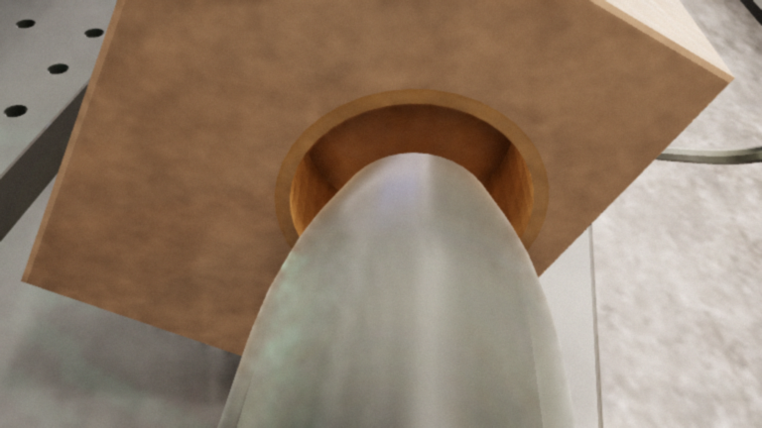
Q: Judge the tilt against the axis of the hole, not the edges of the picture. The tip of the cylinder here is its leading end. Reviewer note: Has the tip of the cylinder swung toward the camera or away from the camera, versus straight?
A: The tip has swung 7° away from the camera.
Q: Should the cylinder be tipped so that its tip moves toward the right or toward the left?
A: Its tip should move toward the left.
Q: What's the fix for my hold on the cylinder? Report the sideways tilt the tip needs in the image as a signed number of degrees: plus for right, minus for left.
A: -4°
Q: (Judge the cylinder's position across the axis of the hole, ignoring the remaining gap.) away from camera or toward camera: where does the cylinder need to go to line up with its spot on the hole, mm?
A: away from camera, 4 mm
